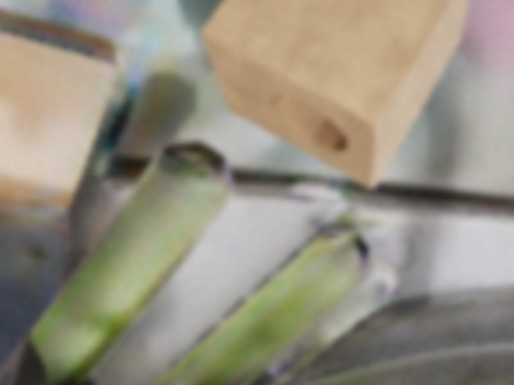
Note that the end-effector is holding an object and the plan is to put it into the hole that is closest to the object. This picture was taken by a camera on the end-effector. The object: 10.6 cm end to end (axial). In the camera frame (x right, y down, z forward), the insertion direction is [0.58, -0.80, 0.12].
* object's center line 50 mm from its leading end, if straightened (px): (54,372)
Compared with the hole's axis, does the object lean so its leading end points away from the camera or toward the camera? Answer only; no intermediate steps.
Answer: toward
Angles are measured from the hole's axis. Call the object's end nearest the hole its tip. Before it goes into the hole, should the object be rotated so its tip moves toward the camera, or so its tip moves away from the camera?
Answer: It should be rotated so its tip moves away from the camera.
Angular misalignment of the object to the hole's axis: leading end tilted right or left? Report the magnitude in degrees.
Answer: right, 1°
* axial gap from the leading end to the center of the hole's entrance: 12 mm
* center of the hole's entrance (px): (308,123)
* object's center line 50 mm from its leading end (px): (61,358)
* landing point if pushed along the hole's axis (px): (248,99)
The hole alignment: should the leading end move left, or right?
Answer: right
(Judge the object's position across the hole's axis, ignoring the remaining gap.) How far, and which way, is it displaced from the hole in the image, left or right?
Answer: 12 mm left
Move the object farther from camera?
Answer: No
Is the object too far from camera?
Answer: Yes
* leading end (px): (213,149)
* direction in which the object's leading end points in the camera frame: [0.57, -0.81, -0.14]
